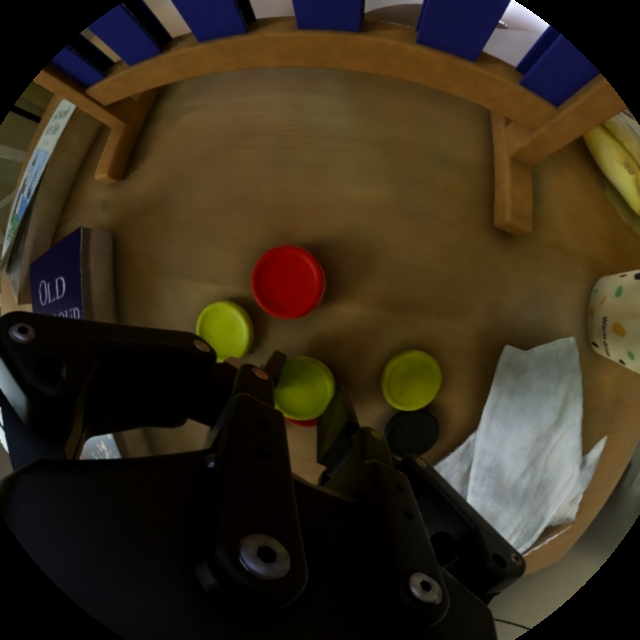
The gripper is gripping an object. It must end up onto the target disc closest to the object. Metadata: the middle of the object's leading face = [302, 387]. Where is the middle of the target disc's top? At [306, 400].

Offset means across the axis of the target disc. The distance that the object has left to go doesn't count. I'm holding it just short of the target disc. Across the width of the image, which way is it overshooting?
To the left.

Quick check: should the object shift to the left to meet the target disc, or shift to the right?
It should shift to the right.

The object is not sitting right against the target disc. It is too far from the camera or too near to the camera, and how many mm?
Too near to the camera, by 7.3 mm.

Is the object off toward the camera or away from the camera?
toward the camera
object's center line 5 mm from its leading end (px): [301, 391]
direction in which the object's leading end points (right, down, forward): [-0.04, -0.13, 0.99]
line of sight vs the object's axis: 22.3°
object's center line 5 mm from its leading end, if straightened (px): [300, 391]
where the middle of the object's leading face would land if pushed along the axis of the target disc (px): [302, 385]
